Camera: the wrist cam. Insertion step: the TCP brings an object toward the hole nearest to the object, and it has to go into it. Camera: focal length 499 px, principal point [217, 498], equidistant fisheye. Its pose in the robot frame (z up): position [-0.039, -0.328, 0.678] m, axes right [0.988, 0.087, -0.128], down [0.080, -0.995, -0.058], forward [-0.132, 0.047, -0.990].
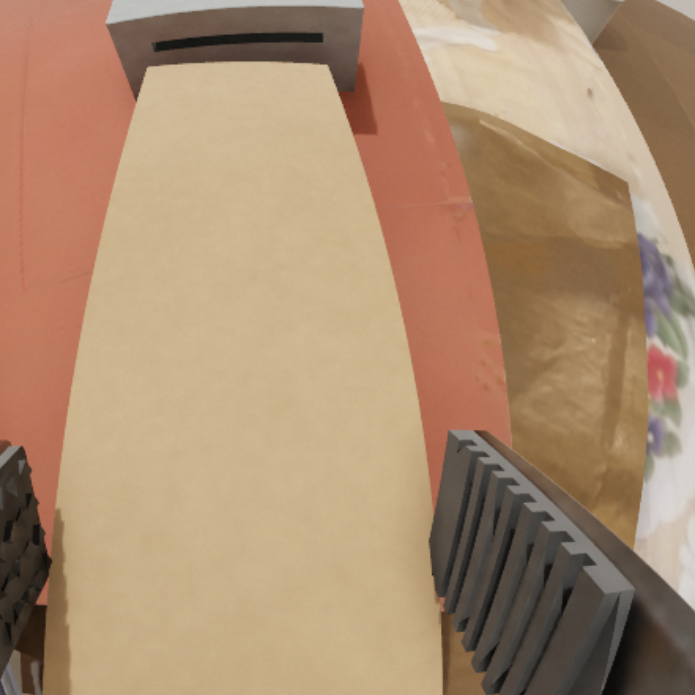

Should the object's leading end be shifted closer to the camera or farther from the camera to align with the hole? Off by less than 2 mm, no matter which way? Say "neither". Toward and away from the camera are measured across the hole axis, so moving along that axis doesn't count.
Farther
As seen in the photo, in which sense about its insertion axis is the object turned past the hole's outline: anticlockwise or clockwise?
clockwise
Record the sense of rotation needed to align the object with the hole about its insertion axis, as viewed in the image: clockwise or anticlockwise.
anticlockwise
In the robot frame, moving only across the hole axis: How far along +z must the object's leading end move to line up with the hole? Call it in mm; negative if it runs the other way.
-2.8
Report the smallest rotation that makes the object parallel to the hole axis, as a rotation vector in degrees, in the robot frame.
[14, 1, -2]
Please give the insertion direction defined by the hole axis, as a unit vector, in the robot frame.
[-0.06, 1.00, 0.00]
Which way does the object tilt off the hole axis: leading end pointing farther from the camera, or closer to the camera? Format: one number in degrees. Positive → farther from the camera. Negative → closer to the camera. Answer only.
14
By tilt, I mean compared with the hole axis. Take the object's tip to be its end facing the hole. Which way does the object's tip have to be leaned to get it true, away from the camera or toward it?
Toward
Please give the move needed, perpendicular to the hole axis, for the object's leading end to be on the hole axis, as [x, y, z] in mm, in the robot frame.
[-0.5, 0.0, -2.8]
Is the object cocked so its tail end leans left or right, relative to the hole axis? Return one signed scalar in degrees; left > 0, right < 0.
-1
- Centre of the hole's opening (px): [237, 38]
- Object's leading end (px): [237, 65]
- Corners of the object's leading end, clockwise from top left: [147, 66], [327, 64], [326, 71], [148, 73]
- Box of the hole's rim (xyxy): [151, 32, 323, 52]
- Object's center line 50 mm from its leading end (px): [239, 130]
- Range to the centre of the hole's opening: 21.4 cm
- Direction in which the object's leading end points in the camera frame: [0.02, -0.96, 0.30]
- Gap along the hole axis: 22.5 mm
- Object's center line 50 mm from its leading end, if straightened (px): [237, 161]
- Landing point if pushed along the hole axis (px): [237, 33]
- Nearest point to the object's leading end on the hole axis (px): [237, 71]
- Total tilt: 14 deg
